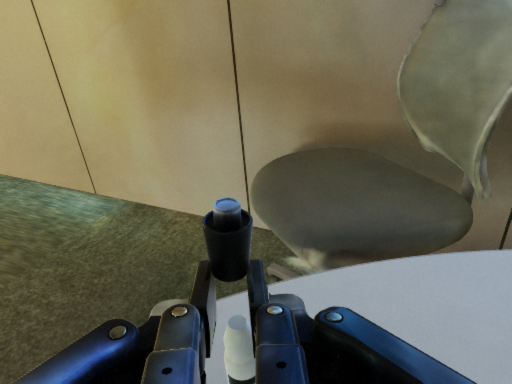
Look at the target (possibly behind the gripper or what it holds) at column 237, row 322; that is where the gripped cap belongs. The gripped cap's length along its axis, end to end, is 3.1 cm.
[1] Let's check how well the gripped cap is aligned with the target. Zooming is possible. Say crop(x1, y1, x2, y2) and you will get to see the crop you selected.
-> crop(150, 184, 350, 384)
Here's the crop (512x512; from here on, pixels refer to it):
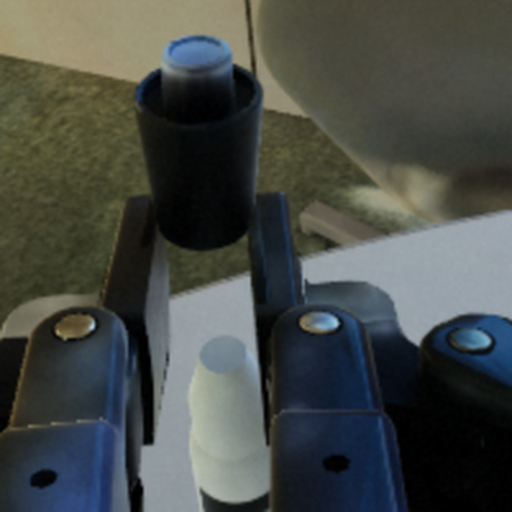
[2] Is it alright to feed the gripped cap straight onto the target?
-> Not yet. Swing the gripped cap's back end 4° left and 2° towards the camera, pivoting on its lower end. Then push it straight on.
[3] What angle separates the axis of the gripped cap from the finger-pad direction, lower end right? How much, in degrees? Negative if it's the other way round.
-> -1
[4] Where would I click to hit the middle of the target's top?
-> (223, 353)
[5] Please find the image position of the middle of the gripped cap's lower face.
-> (205, 219)
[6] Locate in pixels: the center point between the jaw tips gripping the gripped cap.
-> (208, 244)
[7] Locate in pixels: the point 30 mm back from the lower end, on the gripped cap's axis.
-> (196, 53)
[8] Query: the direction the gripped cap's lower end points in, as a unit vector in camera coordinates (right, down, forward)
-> [0.01, 0.88, 0.47]
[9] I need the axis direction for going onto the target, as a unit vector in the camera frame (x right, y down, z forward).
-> [0.08, 0.86, 0.51]
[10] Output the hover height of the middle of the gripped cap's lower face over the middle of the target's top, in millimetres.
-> 29 mm
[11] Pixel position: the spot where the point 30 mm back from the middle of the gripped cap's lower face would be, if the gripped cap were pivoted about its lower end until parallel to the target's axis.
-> (181, 59)
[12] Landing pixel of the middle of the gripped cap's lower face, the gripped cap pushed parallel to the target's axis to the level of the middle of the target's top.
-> (223, 345)
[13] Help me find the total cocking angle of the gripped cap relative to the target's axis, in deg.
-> 5°
